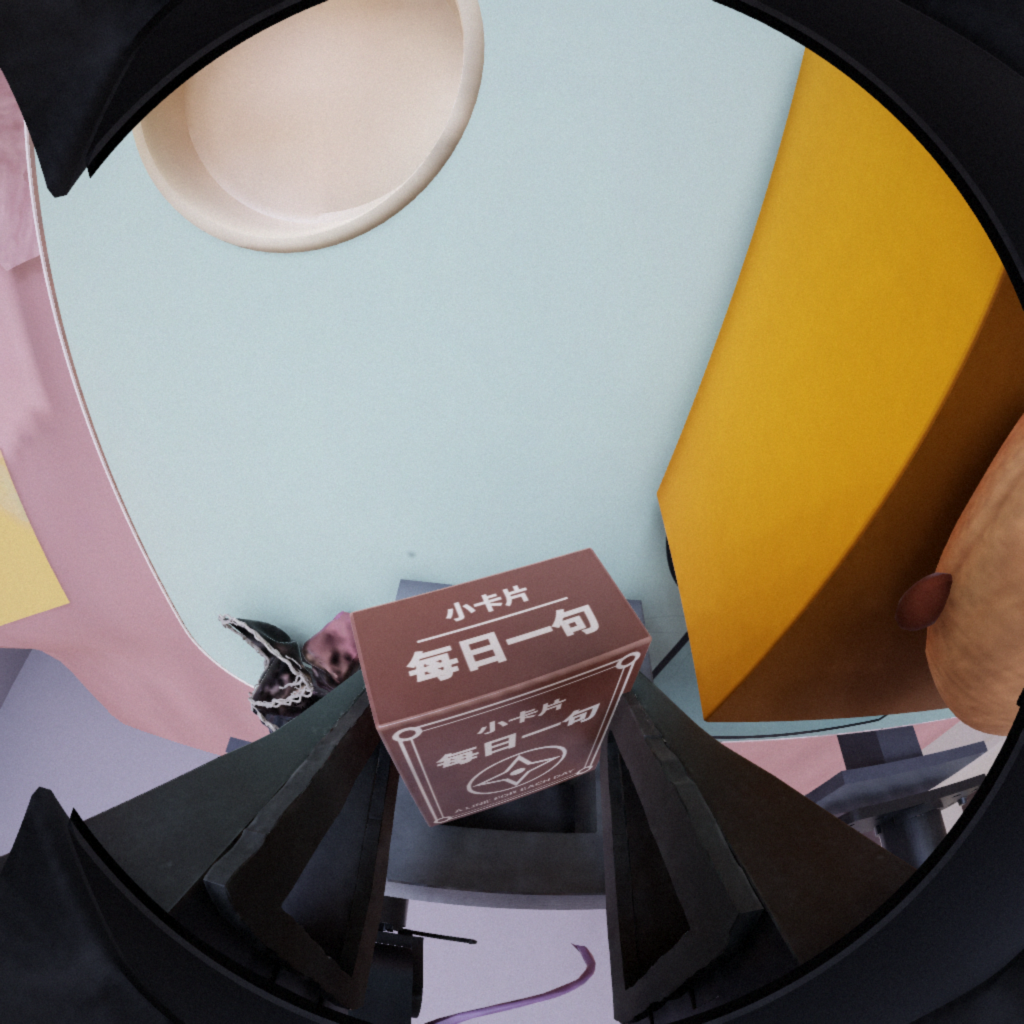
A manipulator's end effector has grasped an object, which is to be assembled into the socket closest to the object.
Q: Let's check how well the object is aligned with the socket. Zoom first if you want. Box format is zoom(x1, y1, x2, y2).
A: zoom(220, 520, 640, 940)
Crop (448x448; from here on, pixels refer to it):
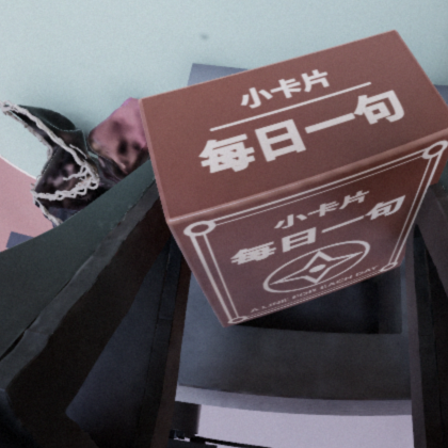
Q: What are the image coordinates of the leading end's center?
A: (297, 258)
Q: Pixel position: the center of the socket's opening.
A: (313, 286)
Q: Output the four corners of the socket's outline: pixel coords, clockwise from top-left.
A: (230, 236), (399, 247), (402, 334), (219, 323)
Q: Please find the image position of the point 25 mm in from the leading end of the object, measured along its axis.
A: (297, 211)
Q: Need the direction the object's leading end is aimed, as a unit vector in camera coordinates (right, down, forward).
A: [-0.02, 0.74, 0.67]
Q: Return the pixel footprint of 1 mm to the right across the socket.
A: 4.1
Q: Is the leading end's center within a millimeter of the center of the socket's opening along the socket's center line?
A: No
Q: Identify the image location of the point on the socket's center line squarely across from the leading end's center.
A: (322, 260)
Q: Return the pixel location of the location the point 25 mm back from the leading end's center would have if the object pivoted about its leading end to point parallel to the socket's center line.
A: (307, 209)
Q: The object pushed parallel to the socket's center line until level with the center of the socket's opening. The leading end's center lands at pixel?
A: (292, 285)
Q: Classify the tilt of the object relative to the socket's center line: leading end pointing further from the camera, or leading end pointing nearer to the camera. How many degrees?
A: 2 degrees further
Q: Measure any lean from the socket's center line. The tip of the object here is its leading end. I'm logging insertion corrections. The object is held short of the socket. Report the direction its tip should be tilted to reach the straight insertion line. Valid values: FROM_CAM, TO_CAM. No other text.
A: TO_CAM
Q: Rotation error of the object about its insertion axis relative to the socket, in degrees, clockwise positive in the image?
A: -24
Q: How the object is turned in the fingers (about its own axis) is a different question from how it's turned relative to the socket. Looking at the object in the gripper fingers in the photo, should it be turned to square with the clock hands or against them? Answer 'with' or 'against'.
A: with
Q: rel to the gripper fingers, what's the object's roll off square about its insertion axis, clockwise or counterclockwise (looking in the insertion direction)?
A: counterclockwise
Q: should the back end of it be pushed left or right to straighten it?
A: right
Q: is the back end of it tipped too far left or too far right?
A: left
